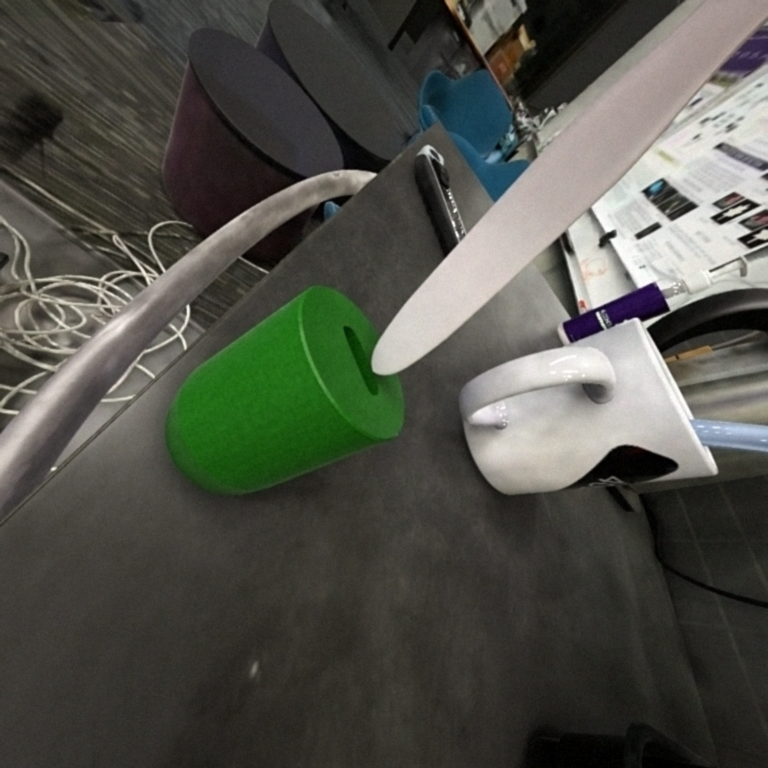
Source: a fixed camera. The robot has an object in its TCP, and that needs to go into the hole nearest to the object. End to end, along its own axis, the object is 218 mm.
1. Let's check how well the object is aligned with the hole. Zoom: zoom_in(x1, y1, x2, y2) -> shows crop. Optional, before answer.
zoom_in(290, 230, 540, 480)
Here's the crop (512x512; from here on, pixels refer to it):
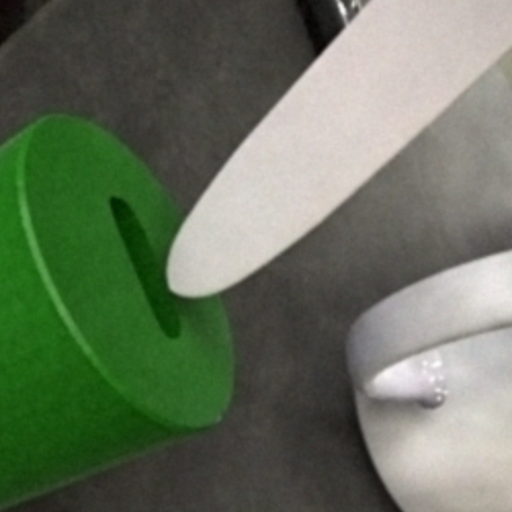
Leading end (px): (173, 289)
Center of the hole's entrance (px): (147, 266)
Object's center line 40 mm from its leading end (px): (413, 46)
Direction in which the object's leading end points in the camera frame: [-0.66, 0.64, 0.39]
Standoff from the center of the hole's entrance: 1 mm
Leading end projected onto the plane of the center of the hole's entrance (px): (167, 292)
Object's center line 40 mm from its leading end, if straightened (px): (475, 135)
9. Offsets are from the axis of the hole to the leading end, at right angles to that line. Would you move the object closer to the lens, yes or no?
Yes
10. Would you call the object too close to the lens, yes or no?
No
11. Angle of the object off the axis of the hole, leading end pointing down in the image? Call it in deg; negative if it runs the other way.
17
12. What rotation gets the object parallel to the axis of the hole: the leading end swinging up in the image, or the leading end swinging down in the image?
Up
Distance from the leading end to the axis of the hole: 5 mm
